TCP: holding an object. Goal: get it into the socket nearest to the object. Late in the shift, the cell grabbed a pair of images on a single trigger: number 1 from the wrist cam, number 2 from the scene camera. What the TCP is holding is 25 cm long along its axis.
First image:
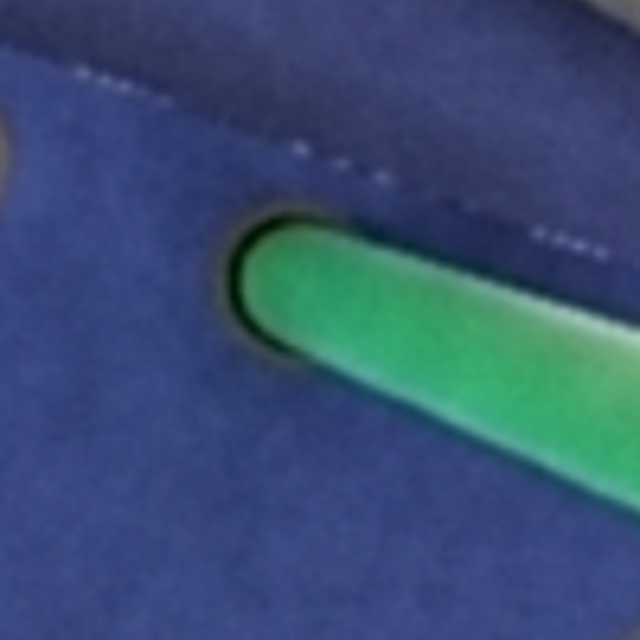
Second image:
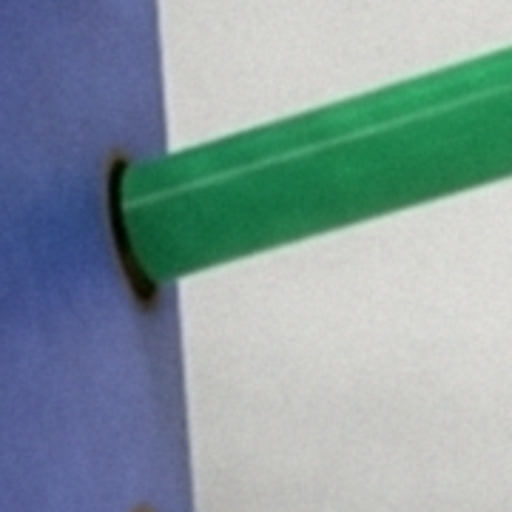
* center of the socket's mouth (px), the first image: (300, 285)
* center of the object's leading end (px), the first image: (302, 285)
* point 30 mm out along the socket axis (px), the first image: (427, 289)
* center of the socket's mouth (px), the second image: (133, 230)
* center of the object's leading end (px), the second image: (147, 224)
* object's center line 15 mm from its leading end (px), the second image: (348, 165)
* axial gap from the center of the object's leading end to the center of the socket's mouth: 1.1 mm
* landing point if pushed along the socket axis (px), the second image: (133, 228)
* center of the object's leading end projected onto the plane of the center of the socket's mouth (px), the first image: (298, 285)
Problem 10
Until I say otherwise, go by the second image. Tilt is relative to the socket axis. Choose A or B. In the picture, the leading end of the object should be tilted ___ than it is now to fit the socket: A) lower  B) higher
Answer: B
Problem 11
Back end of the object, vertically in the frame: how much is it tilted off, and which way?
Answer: 3°, up
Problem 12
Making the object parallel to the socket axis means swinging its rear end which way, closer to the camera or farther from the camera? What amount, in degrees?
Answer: 4 degrees farther
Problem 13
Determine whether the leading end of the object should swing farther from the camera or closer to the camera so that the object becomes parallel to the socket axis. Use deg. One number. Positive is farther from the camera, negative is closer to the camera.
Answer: -4
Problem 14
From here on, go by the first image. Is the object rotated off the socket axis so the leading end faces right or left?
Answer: right
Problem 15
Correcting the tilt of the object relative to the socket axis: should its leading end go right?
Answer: no
